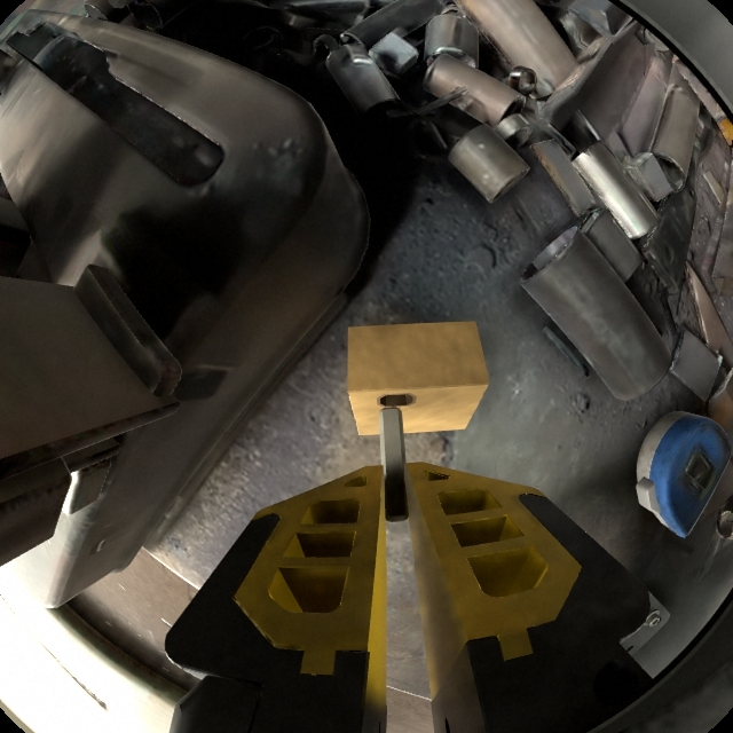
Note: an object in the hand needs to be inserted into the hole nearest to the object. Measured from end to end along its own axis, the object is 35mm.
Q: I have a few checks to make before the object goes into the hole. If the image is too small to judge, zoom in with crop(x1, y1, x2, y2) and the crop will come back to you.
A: crop(300, 380, 460, 540)
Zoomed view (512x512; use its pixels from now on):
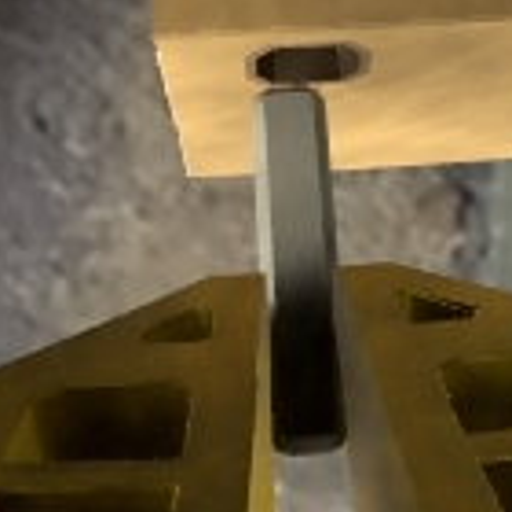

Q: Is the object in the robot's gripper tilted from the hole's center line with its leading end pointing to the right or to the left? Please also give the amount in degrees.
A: left, 1°
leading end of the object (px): (287, 92)
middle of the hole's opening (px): (308, 65)
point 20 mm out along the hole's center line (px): (320, 263)
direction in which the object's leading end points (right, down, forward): [-0.03, -0.84, 0.54]
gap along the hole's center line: 3 mm
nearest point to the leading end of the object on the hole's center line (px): (310, 89)
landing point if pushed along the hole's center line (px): (285, 68)
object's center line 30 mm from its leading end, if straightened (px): (302, 401)
